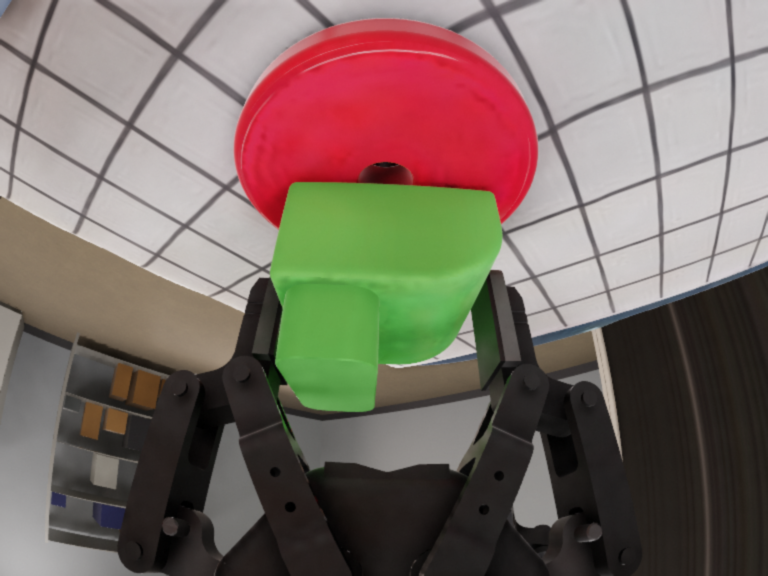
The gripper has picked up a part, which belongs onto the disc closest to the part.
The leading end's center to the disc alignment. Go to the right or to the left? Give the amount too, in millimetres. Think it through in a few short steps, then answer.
Leading end at (388, 247), disc at (385, 183)
Gap along the axis ≈ 3.4 mm
Pushed straight on, it lands at (388, 239)
Its miss has a component of 2.6 px to the right
Scale that way ≈ 2.91 px/mm
Offset = 2.6 / 2.91 = 0.9 mm
Answer: left, 0.9 mm

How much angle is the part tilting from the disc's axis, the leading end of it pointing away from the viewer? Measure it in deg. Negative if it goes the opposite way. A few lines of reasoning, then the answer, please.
Leading end at (388, 247)
50 mm back along its center line: (386, 378)
If it were straight, that would be at (387, 380)
The difference has a component of 1.5 px toward the viewer
At about 0.83 px/mm, that's 1.5 / 0.83 = 1.8 mm
Its rear end leans asin(1.8 / 50) = 2° that way, so its leading end points away from the viewer
Answer: 2

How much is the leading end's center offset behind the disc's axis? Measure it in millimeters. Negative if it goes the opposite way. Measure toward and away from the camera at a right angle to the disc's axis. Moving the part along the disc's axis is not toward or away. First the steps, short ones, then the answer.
Leading end at (388, 247), disc at (385, 183)
Gap along the axis ≈ 3.4 mm
Pushed straight on, it lands at (388, 239)
Its miss has a component of 56.2 px away from the viewer
Scale that way ≈ 1.86 px/mm
Offset = 56.2 / 1.86 = 30.2 mm
Answer: 30.2

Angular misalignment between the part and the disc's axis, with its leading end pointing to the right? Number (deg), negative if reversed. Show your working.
Leading end at (388, 247)
50 mm back along its center line: (386, 378)
If it were straight, that would be at (387, 380)
The difference has a component of 1.5 px to the left
At about 3.23 px/mm, that's 1.5 / 3.23 = 0.5 mm
Its rear end leans asin(0.5 / 50) = 1° that way, so its leading end points to the right
Answer: 1

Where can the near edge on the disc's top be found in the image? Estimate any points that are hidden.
(385, 43)

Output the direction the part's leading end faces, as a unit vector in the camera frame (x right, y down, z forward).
[0.02, -0.86, 0.51]

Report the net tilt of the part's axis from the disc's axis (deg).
2°
